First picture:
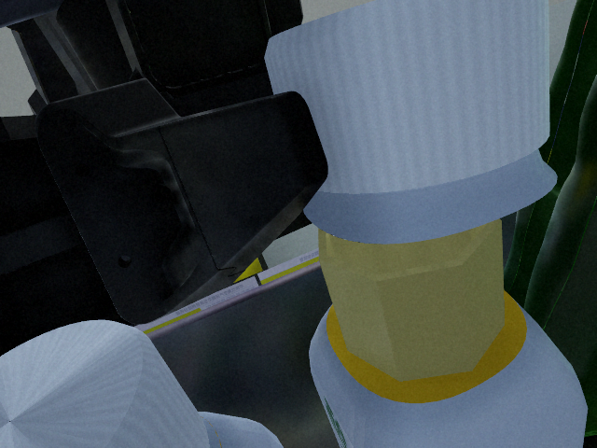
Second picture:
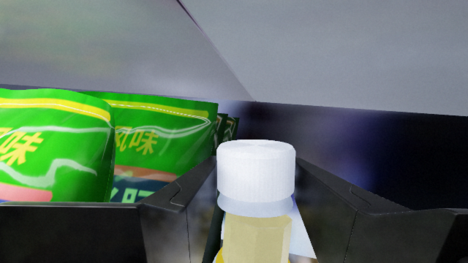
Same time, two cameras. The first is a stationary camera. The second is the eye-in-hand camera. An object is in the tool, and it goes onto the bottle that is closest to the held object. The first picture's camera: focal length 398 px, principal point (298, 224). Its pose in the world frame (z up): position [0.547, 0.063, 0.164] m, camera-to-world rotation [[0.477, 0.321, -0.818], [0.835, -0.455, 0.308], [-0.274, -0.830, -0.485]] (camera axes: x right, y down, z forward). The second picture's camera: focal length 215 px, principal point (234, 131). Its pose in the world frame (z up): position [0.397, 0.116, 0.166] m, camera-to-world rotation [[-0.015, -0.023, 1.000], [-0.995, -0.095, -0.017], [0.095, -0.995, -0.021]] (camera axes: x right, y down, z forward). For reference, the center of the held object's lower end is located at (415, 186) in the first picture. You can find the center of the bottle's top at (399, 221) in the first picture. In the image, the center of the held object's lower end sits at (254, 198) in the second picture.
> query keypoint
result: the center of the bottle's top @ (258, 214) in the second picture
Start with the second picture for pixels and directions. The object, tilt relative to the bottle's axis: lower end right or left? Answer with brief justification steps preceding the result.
Lower end at (254, 198)
20 mm back along its center line: (255, 158)
If it were straight, that would be at (258, 157)
The difference has a component of 3.2 px left
At about 2.09 px/mm, that's 3.2 / 2.09 = 1.5 mm
Its top leans asin(1.5 / 20) = 4° that way, so its lower end points right
So: right
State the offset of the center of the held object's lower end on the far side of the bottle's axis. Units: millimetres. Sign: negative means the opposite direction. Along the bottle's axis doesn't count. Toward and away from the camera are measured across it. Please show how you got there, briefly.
The second picture: lower end at (254, 198), bottle at (258, 214)
The first picture: lower end at (415, 186), bottle at (399, 221)
Let g be the gap along the axis, d the offset away from the second picture's camera, and s the offset to the right in the second picture
s ≈ -2.5 mm
In the second picture it looks 7.0 mm out along the axis: 0.93 g + 0.37 d = 7.0
In the first picture it looks 5.0 mm out along the axis: 0.85 g - 0.47 d - 0.25 s = 5.0
Solving: g = 6.5 mm, d = 2.5 mm
So: 2.5
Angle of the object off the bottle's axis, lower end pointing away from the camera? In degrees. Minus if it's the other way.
7
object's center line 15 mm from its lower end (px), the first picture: (401, 91)
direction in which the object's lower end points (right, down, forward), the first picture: [0.24, 0.90, 0.37]
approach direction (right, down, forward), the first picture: [0.27, 0.83, 0.49]
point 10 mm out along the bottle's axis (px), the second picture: (260, 193)
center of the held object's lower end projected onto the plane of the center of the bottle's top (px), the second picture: (253, 211)
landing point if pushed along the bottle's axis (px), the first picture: (420, 221)
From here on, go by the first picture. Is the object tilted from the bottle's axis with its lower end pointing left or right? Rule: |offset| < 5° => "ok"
ok
